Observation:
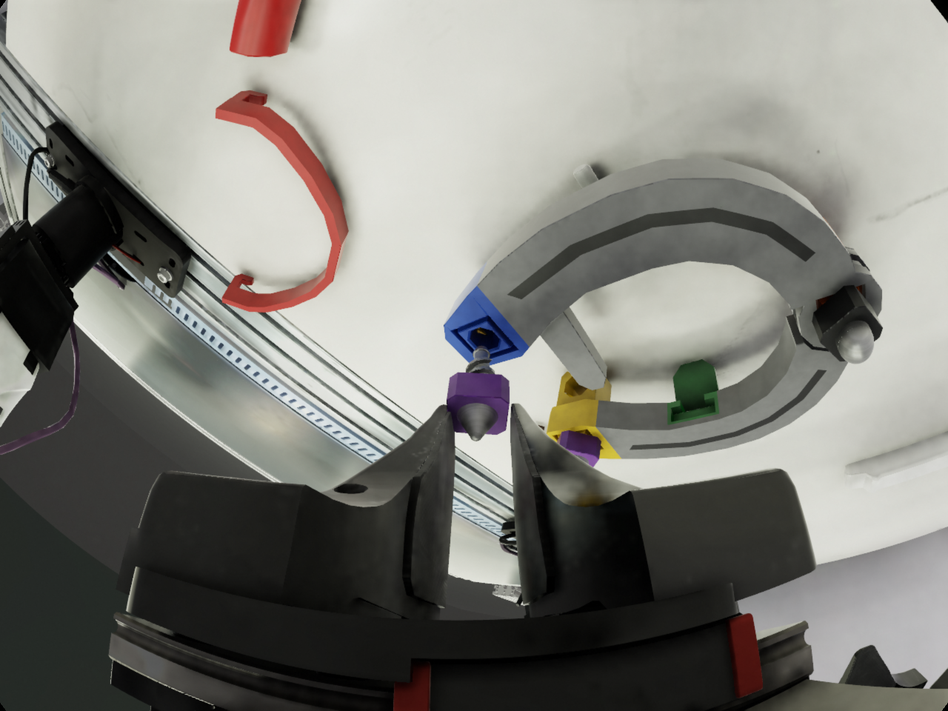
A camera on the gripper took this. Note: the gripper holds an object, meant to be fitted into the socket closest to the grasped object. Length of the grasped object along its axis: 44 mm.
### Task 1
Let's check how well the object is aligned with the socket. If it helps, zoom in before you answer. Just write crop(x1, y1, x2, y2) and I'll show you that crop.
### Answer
crop(430, 300, 540, 410)
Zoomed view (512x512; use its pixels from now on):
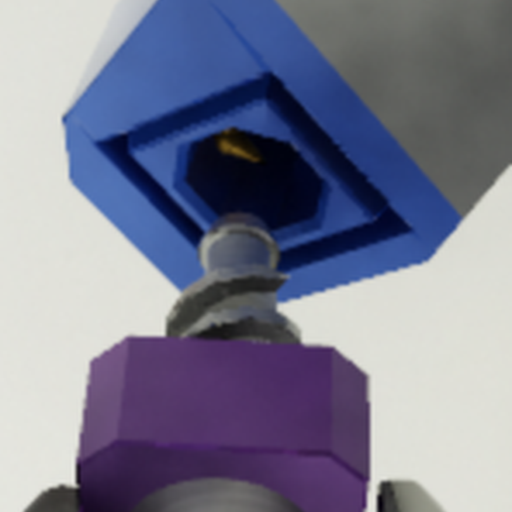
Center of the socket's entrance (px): (250, 186)
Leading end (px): (240, 232)
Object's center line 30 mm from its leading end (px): (222, 497)
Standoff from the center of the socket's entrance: 2.0 mm
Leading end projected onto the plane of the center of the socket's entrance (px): (246, 216)

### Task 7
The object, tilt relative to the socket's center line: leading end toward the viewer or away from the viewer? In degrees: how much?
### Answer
Away, 9°

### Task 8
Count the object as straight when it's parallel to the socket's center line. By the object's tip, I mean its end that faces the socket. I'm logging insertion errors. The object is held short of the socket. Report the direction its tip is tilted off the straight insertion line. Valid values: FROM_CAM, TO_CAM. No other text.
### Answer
FROM_CAM

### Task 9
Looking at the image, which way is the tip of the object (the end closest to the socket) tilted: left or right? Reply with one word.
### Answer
left

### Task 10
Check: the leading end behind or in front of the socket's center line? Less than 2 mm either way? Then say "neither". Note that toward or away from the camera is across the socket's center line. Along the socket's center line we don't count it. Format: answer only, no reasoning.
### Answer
Behind

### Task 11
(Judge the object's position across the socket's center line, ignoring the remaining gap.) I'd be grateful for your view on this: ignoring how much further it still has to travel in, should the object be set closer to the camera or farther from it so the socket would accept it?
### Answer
closer
